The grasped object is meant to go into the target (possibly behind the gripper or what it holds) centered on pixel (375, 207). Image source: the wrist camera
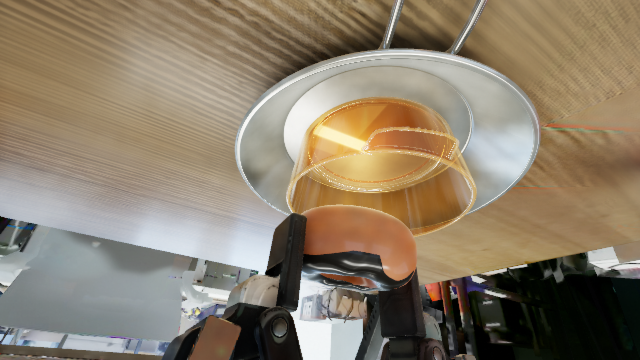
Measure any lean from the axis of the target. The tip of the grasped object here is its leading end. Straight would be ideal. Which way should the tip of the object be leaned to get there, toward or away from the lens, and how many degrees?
Away from the lens, 6.3°
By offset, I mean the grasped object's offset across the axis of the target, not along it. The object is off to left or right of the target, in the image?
Left
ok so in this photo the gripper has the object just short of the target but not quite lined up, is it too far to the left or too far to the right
too far to the left
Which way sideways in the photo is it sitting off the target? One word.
left
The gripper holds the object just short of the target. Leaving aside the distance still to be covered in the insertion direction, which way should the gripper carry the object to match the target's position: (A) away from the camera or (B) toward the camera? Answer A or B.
B
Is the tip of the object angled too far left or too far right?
Too far right
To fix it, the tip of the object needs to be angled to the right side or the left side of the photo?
It needs to be angled to the left side.
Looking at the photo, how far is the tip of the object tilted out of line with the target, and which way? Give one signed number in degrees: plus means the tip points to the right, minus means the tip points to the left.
4.0°
